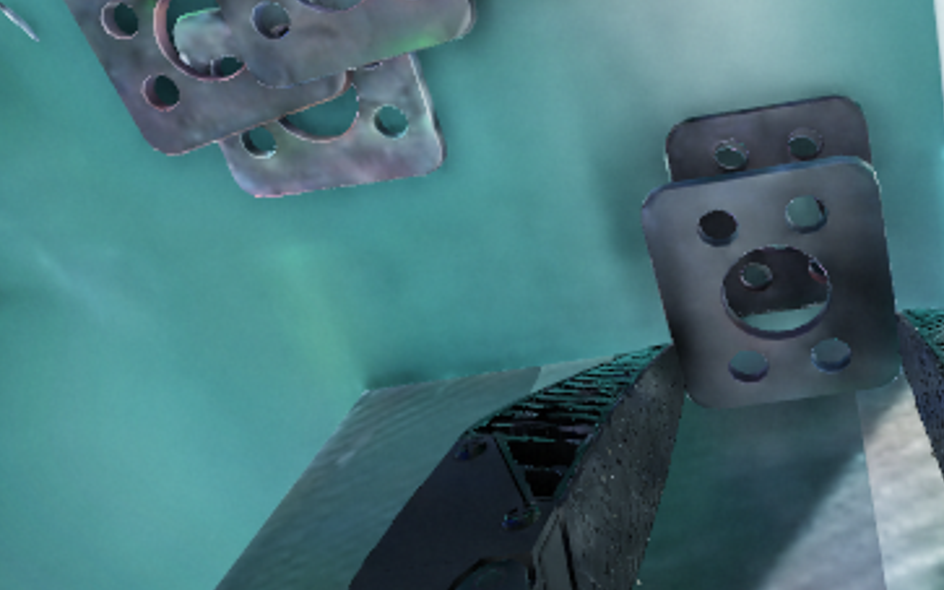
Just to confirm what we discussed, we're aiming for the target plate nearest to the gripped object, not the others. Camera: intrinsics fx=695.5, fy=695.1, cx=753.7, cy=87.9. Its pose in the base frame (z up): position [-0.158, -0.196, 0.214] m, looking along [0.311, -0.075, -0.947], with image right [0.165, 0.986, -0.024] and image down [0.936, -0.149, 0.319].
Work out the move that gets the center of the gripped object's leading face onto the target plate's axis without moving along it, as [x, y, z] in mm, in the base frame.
[-2.9, 1.5, 0.0]

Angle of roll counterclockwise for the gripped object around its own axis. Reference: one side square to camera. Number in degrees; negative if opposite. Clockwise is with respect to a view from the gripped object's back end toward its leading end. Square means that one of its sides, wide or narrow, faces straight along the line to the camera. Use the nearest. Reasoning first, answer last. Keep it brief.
Across its leading end, its midline runs from x=664, y=303 to x=890, y=269
Square to the camera, that would run from x=662, y=288 to x=891, y=284
So it's rolled about 9° counterclockwise
Answer: +9

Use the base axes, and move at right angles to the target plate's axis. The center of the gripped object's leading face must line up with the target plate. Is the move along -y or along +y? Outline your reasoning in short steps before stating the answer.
Move right ≈ 1.1 mm, along [0.14, 0.99, 0.00]
Move to the far side ≈ -3.1 mm, along [0.99, -0.14, 0.00]
y: 1.1 × 0.99 + -3.1 × -0.14 = 1.5 mm
Answer: +y

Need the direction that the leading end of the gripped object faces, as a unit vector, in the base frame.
[0.01, -0.01, -1.00]

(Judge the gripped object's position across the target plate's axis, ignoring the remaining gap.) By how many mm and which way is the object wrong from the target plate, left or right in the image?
1.1 mm left

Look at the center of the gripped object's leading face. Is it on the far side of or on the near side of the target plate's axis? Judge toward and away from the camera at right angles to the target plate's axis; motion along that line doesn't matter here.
Far side

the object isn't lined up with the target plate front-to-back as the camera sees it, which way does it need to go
forward, toward the camera

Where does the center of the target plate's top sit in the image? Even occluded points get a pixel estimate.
x=779, y=214

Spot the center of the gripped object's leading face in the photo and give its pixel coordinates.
x=776, y=286

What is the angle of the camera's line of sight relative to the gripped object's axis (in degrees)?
34

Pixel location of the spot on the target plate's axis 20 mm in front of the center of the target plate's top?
x=780, y=255

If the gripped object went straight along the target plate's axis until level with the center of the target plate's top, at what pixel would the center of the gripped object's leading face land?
x=775, y=224
